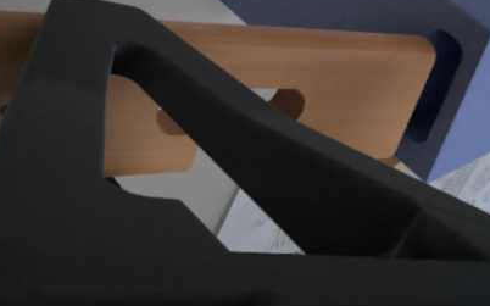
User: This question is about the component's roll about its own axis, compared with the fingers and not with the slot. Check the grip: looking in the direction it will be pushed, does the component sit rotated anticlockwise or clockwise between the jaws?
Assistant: It sits rotated anticlockwise between the jaws.
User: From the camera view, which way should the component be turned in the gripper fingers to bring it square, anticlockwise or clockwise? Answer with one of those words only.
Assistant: clockwise
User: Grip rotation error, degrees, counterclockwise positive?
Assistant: +10°
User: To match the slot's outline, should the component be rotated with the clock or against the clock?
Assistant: with
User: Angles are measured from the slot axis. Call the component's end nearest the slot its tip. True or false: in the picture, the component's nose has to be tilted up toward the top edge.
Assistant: True
